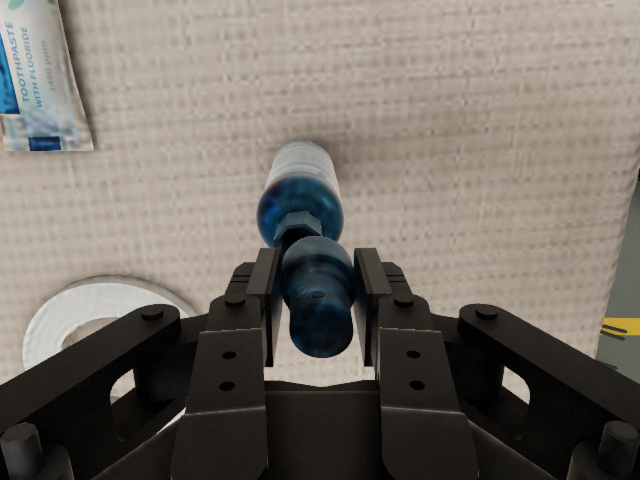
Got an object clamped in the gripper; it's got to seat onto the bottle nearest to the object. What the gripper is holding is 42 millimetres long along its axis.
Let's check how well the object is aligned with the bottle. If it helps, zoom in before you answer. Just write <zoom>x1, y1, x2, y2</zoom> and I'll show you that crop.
<zoom>220, 130, 420, 330</zoom>
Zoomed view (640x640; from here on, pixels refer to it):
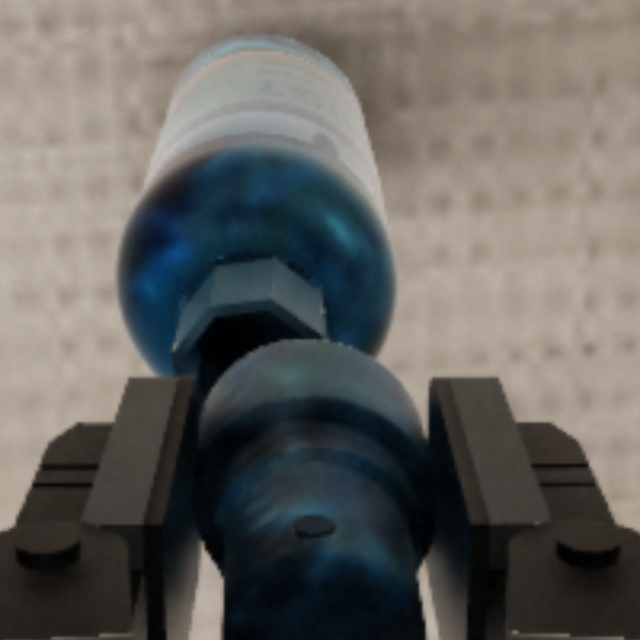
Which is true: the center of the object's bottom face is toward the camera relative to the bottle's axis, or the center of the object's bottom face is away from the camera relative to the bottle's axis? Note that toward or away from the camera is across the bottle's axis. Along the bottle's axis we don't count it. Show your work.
Leading end at [311, 440], bottle at [251, 375]
Gap along the axis ≈ 14.1 mm
Pushed straight on, it lands at [310, 392]
Its miss has a component of 15.1 px away from the camera
Scale that way ≈ 7.96 px/mm
Offset = 15.1 / 7.96 = 1.9 mm
=> Away
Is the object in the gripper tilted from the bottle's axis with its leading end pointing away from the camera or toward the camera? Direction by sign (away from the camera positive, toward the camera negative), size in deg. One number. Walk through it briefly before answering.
If it were straight, the object would be seen about 23° from end-on
It's seen about 24° from end-on
Its rear end leans 24 - 23 = 1° away from the camera, so its leading end points toward the camera
=> -1
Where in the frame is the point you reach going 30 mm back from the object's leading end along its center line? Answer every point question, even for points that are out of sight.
[311, 575]
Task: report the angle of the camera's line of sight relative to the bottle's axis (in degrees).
21 degrees
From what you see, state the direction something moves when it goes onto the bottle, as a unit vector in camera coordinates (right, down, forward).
[-0.01, -0.34, 0.94]
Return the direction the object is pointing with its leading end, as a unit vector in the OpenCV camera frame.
[-0.01, -0.35, 0.93]
